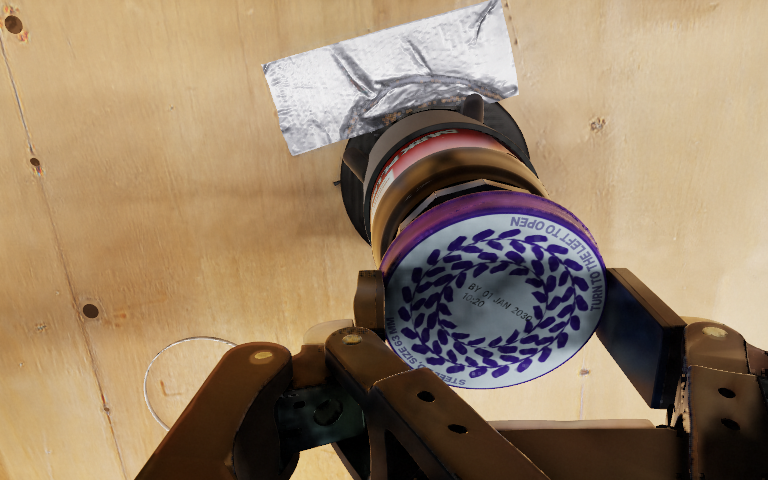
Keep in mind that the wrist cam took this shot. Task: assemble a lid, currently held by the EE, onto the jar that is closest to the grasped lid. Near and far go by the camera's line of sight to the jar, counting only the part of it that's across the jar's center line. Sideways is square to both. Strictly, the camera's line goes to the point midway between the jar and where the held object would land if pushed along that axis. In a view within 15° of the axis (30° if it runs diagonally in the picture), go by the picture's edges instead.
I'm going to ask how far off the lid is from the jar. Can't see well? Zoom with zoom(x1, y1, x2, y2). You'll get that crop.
zoom(330, 140, 670, 480)
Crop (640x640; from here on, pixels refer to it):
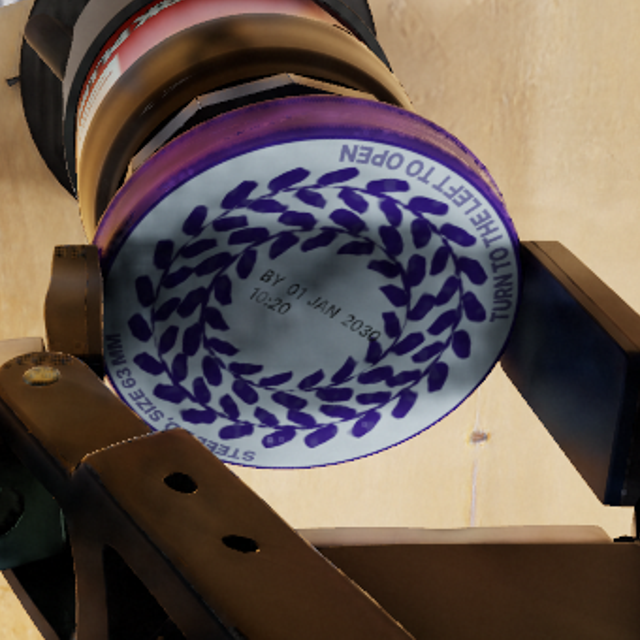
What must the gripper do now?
Tilt the lid's back end 5.1 degrees right and 11.7 degrees to the near side, pivoting on its leading end. Shift the lid 2.4 mm to the far side. Then push it straight on.
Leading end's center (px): [296, 282]
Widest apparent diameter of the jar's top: 349 px
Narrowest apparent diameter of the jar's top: 313 px
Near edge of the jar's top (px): [215, 101]
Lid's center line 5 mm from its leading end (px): [301, 302]
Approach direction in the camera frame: [-0.01, -0.33, 0.94]
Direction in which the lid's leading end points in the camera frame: [-0.02, -0.53, 0.85]
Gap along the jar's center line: 16.4 mm
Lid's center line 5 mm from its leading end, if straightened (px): [302, 295]
